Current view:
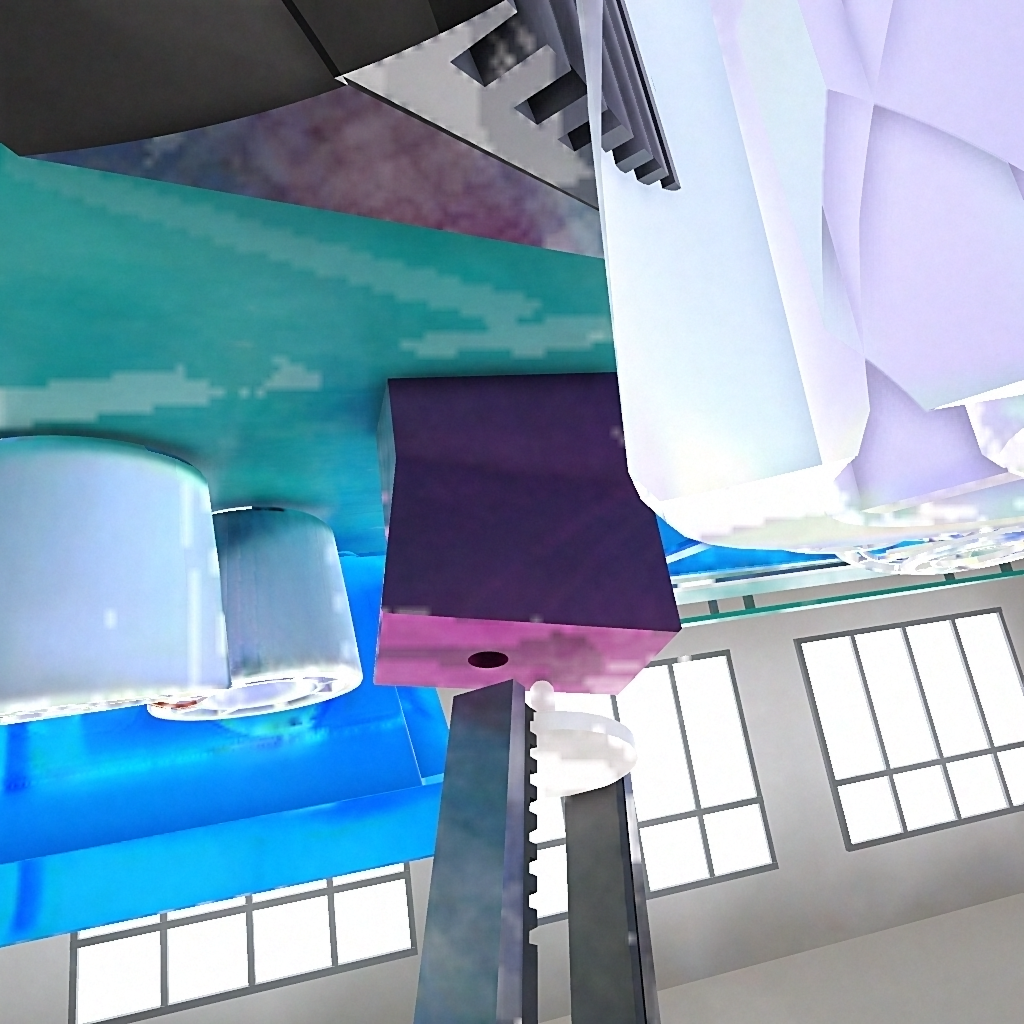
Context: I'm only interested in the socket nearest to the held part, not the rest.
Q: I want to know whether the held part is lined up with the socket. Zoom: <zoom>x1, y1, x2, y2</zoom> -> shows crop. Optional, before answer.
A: <zoom>420, 600, 670, 850</zoom>
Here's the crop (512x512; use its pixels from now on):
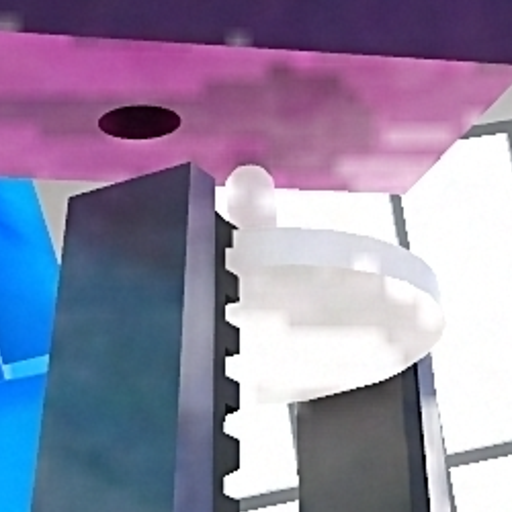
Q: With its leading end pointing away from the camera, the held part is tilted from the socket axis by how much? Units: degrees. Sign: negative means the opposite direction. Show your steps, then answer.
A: Leading end at [248, 172]
10 mm back along its center line: [257, 273]
If it were straight, that would be at [256, 277]
The difference has a component of 3.3 px nearer to the camera
At about 3.39 px/mm, that's 3.3 / 3.39 = 1.0 mm
Its rear end leans asin(1.0 / 10) = 6° that way, so its leading end points further from the camera
Answer: 6
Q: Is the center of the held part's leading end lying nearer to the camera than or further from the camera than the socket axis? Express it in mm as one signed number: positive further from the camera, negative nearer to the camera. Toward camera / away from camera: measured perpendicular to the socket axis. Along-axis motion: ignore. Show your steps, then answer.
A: Leading end at [248, 172], socket at [139, 122]
Gap along the axis ≈ 0.9 mm
Pushed straight in, it lands at [248, 163]
Its miss has a component of 46.0 px further from the camera
Scale that way ≈ 4.2 px/mm
Offset = 46.0 / 4.2 = 11.0 mm
Answer: 11.0
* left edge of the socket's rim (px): [97, 124]
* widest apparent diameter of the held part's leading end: 47 px
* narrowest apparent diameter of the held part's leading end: 22 px
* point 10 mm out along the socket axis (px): [141, 232]
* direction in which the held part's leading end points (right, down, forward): [-0.04, -0.73, 0.68]
